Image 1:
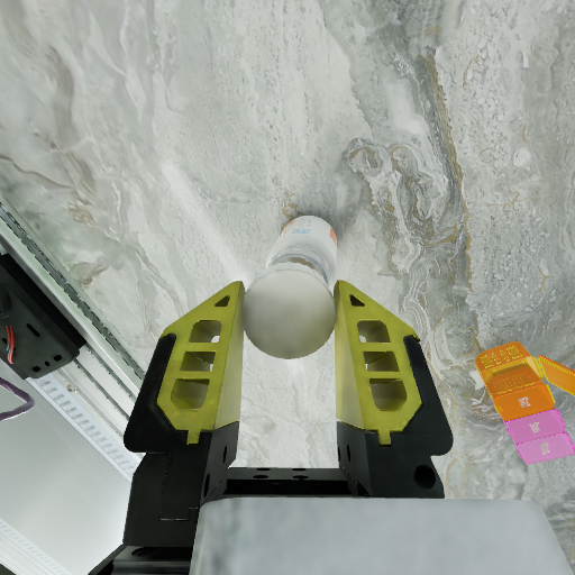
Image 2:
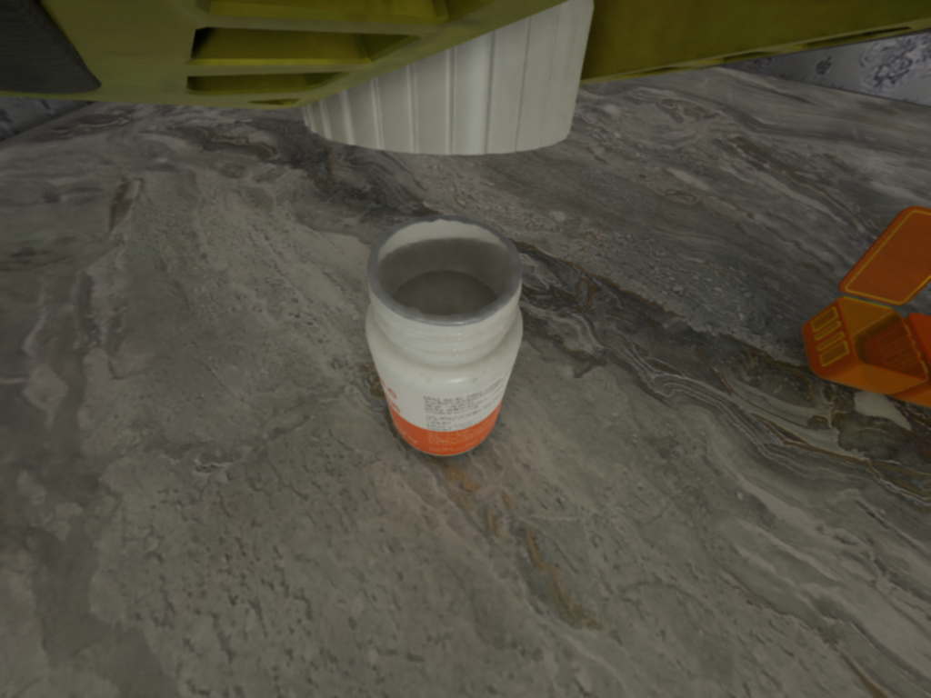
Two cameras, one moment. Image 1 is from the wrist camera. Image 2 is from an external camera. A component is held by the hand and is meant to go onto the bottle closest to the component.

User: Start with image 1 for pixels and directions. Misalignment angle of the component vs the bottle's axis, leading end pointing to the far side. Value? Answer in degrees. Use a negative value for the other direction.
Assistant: 13
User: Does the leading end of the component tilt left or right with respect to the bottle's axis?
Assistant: Left
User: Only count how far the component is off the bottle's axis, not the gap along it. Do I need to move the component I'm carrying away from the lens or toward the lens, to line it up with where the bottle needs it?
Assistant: I need to move it away from the lens.
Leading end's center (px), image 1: (288, 305)
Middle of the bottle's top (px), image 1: (295, 283)
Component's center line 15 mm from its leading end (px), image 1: (288, 316)
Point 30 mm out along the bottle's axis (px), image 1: (287, 310)
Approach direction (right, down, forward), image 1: [0.15, -0.42, 0.89]
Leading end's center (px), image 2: (440, 121)
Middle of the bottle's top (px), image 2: (445, 261)
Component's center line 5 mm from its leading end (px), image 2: (440, 82)
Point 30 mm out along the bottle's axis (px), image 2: (446, 117)
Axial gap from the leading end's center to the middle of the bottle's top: 28.7 mm
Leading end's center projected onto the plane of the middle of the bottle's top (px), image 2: (441, 256)
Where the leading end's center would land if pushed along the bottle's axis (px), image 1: (296, 280)
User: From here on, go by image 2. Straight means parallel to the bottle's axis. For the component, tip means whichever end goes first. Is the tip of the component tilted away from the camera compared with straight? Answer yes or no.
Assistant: no
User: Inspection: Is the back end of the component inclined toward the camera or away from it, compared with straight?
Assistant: The back end is inclined 14° away from the camera.
